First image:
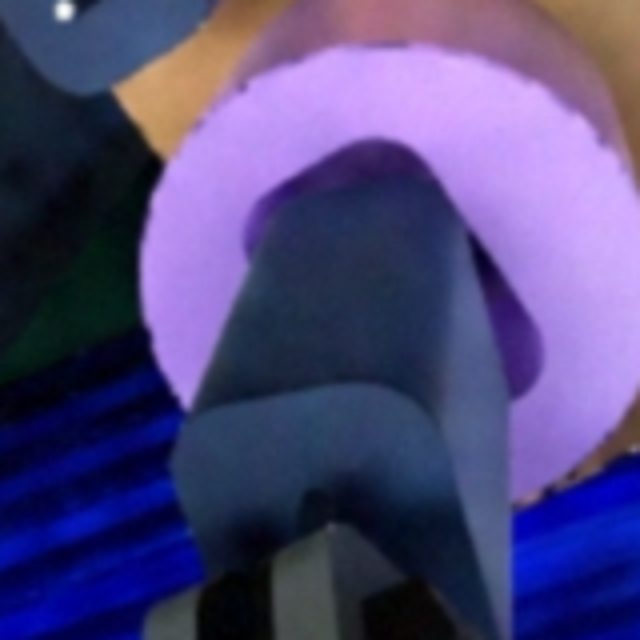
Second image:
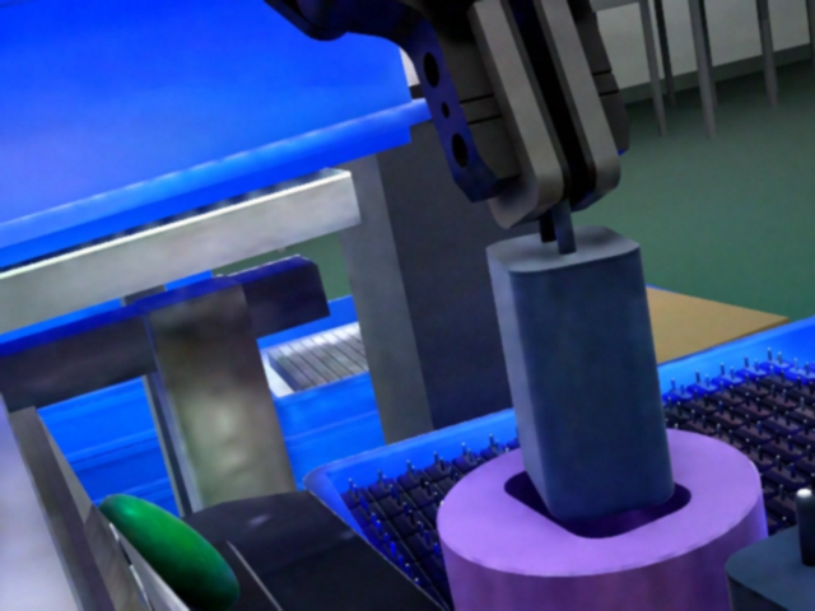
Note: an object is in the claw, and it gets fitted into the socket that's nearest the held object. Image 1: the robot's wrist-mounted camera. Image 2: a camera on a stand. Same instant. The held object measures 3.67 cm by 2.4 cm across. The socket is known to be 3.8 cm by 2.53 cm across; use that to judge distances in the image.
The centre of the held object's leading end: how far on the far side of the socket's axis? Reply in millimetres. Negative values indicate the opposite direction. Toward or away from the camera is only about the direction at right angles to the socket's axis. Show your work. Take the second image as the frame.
The second image: leading end at (595, 480), socket at (593, 490)
The first image: leading end at (387, 319), socket at (393, 296)
Let g be the gap along the axis, d the offset away from the second image's camera, and s the offset to the right in the second image
s ≈ 0.8 mm
In the second image it looks 1.8 mm out along the axis: 0.91 g + 0.42 d = 1.8
In the first image it looks 2.8 mm out along the axis: 0.43 g + 0.89 d + 0.19 s = 2.8
Solving: g = 0.8 mm, d = 2.6 mm
Answer: 2.6
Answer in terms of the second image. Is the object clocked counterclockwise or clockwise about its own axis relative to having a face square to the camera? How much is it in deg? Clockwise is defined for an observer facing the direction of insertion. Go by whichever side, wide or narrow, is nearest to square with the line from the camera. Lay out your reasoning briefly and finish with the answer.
Across its leading end, its midline runs from (536, 493) to (654, 468)
Square to the camera, that would run from (535, 488) to (657, 472)
So it's rolled about 12° counterclockwise
Answer: counterclockwise, 12°
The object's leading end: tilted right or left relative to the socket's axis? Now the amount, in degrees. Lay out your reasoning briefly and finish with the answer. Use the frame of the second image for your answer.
Leading end at (595, 480)
50 mm back along its center line: (556, 234)
If it were straight, that would be at (553, 236)
The difference has a component of 3.8 px right
At about 5.41 px/mm, that's 3.8 / 5.41 = 0.7 mm
Its tail end leans asin(0.7 / 50) = 1° that way, so its leading end points left
Answer: left, 1°
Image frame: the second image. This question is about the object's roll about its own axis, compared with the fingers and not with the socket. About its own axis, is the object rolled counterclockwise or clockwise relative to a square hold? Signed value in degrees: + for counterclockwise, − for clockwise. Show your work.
Across its leading end, its midline runs from (536, 493) to (654, 468)
Square in the fingers, that would run from (542, 499) to (647, 463)
So it's rolled about 16° clockwise
Answer: -16
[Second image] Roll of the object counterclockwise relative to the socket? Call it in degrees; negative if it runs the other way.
-19
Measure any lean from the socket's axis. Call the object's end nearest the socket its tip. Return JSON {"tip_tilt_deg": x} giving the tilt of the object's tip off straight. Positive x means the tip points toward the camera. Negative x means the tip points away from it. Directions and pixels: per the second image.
{"tip_tilt_deg": 2}
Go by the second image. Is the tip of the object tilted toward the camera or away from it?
toward
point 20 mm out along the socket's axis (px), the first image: (380, 377)
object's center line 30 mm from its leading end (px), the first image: (362, 461)
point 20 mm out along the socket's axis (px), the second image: (576, 395)
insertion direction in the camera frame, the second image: [0.20, 0.95, 0.24]
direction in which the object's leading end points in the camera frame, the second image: [0.18, 0.96, 0.22]
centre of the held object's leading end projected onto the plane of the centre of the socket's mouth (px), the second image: (596, 484)
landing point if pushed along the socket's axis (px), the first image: (388, 317)
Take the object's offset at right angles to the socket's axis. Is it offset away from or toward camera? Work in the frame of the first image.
Away
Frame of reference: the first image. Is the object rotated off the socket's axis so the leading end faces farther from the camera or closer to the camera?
closer
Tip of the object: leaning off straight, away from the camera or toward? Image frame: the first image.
Toward
